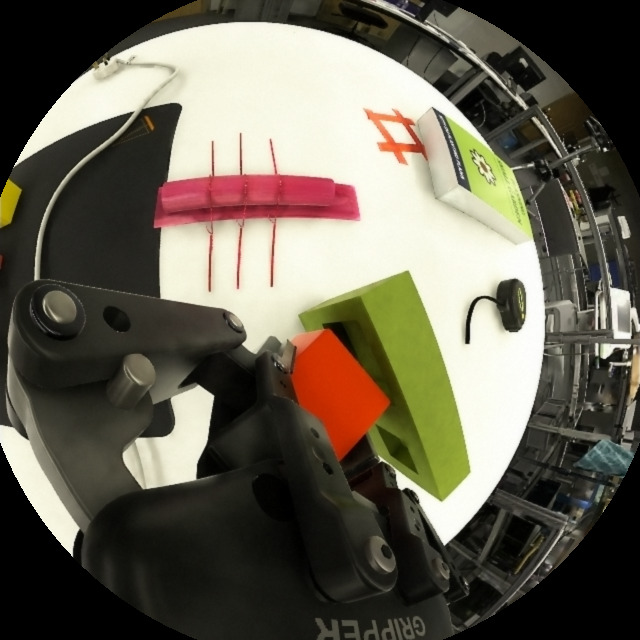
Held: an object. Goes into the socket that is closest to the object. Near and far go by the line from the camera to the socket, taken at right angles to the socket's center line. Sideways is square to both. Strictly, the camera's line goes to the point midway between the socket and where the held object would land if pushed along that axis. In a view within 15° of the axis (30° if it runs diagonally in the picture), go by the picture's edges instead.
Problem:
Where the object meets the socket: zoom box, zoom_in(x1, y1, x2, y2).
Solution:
zoom_in(230, 270, 450, 490)
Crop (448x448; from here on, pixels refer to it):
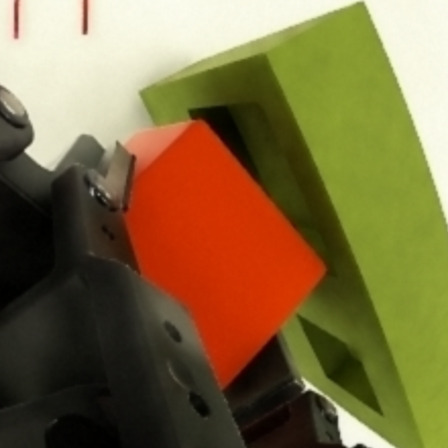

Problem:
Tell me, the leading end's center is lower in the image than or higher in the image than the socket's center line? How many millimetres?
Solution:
higher, 2.9 mm

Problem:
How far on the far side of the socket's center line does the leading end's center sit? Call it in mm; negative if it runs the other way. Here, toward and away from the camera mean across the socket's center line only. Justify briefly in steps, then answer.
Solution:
Leading end at (225,192), socket at (255,186)
Gap along the axis ≈ 10.0 mm
Pushed straight in, it lands at (255,173)
Its miss has a component of 6.9 px nearer to the camera
Scale that way ≈ 1.25 px/mm
Offset = 6.9 / 1.25 = 5.5 mm
Final answer: -5.5

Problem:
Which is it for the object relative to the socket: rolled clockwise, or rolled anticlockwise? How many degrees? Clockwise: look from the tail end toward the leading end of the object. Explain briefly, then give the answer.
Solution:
Across its leading end, its midline runs from (165,123) to (278,253)
Matched to the socket, that would run from (166,122) to (277,252)
So it's rolled about 1° anticlockwise
Final answer: anticlockwise, 1 degree

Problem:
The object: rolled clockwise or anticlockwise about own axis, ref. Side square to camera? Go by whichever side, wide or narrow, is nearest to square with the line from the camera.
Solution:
clockwise

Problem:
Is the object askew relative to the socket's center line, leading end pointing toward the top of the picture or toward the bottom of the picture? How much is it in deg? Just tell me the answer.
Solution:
up, 14 degrees

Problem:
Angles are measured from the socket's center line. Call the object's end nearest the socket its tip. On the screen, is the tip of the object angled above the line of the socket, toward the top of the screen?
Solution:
Yes
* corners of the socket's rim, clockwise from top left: (186,109), (259,101), (339,280), (251,240)
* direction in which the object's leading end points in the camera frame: [0.69, -0.65, 0.33]
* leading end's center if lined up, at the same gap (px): (226,204)
